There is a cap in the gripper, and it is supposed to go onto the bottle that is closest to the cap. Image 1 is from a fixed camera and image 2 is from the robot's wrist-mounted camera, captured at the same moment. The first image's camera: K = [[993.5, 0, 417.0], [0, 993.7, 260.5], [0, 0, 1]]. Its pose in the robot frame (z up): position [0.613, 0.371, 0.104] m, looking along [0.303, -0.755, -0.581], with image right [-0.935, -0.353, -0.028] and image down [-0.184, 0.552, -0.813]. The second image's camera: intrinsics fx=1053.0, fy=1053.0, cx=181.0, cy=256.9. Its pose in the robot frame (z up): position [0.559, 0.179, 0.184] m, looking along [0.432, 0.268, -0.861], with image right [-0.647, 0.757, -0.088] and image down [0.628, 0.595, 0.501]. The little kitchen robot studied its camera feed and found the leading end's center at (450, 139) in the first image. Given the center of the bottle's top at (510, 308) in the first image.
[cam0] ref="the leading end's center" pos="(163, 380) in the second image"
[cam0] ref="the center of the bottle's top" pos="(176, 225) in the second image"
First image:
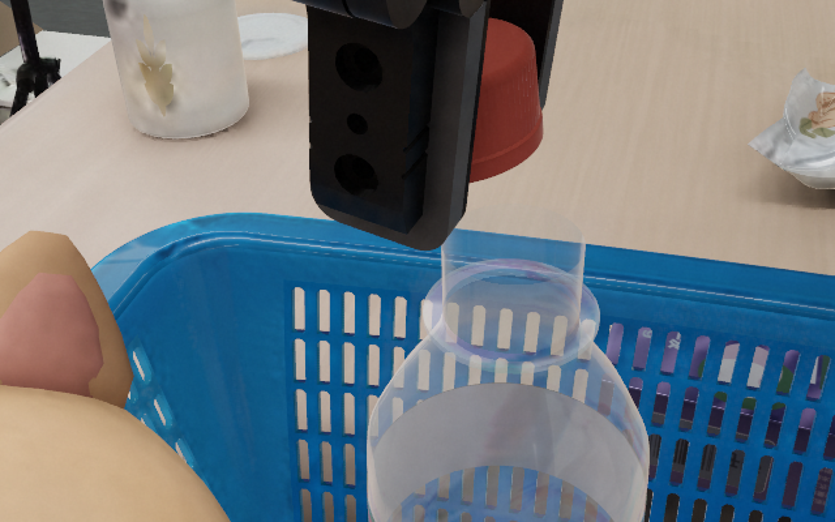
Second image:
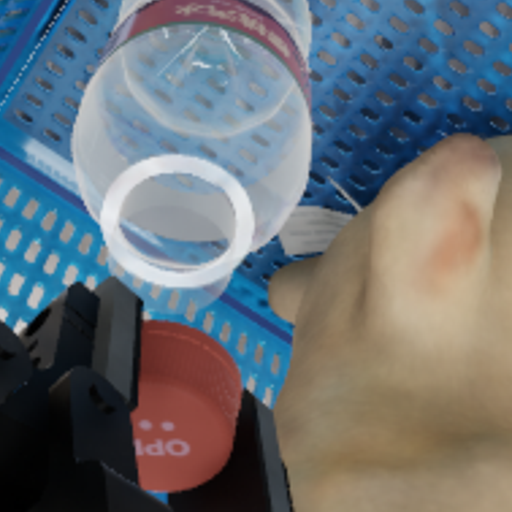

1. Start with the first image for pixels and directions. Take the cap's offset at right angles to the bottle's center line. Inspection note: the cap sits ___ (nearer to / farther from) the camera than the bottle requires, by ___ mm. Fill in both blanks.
Nearer to, 5.7 mm
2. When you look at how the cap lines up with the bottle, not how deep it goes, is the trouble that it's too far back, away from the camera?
No
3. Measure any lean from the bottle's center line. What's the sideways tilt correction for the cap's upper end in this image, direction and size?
Right, 6.1°
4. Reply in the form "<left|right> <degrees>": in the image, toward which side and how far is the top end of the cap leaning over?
left 6.1
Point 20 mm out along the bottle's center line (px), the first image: (513, 216)
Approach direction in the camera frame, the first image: [0.03, 0.81, 0.58]
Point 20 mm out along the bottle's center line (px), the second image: (167, 275)
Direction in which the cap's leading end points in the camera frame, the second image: [0.14, -0.58, 0.80]
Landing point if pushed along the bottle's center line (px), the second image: (182, 274)
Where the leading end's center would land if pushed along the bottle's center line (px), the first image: (452, 327)
